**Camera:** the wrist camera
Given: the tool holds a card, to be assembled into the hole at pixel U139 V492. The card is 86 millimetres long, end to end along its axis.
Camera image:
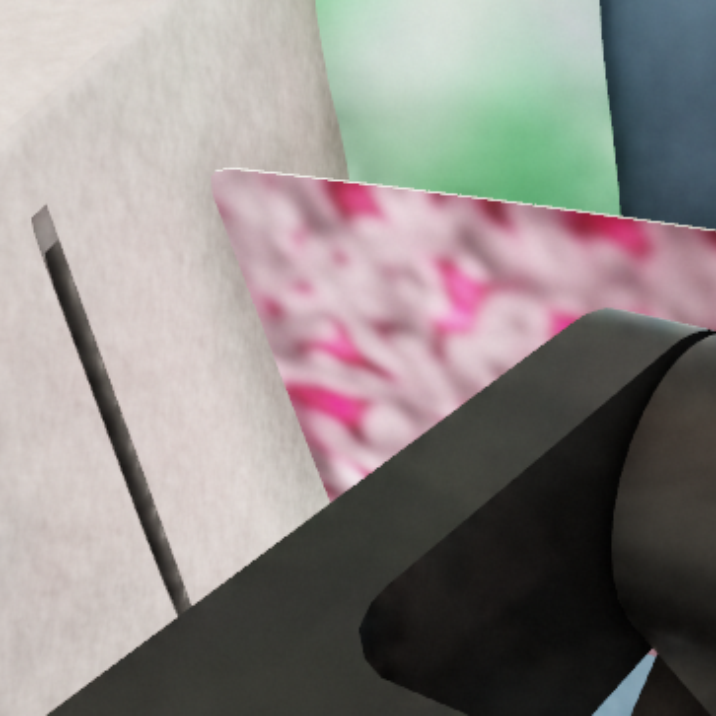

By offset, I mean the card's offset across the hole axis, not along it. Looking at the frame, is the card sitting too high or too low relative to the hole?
Too high
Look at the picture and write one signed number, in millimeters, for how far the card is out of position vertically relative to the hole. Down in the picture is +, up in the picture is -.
-13 mm
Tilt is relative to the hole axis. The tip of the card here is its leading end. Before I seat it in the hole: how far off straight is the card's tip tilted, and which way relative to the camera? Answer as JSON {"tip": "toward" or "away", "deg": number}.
{"tip": "away", "deg": 10}
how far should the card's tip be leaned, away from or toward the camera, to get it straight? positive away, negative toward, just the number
-10°
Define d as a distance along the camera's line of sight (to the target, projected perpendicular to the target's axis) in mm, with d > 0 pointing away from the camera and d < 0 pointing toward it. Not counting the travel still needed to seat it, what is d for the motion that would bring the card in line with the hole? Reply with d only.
-14
